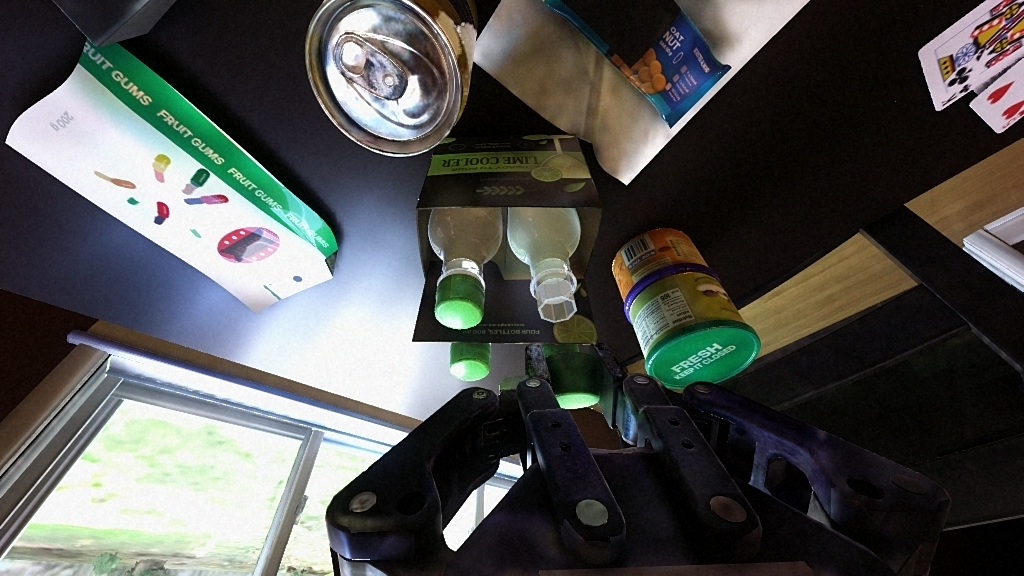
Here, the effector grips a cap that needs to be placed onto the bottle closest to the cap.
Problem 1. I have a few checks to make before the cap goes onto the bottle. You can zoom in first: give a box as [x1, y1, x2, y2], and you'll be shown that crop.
[490, 260, 650, 420]
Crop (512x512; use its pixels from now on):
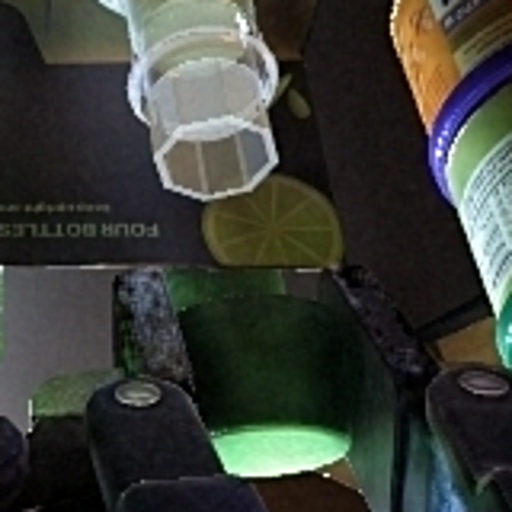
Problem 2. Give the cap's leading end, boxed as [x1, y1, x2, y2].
[156, 292, 339, 361]
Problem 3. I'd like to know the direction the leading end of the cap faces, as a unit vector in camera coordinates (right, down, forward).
[-0.03, -0.83, 0.55]
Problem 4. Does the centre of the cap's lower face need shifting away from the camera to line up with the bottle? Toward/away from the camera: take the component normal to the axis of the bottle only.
yes
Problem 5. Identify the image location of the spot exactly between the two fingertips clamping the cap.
(241, 327)
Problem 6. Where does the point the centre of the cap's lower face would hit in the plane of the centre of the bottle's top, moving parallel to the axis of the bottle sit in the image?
(215, 150)
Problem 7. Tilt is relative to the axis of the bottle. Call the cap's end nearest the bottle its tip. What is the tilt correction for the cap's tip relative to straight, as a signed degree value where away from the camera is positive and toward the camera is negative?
+12°
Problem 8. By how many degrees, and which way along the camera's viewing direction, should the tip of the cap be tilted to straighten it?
12° away from the camera
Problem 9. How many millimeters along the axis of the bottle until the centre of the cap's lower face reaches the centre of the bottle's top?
35 mm
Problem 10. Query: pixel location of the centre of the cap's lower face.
(247, 329)
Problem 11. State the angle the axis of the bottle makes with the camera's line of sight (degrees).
49°
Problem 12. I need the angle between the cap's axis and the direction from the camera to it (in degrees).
69°
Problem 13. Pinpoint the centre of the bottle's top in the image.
(216, 159)
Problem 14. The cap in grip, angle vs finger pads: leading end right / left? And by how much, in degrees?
0°
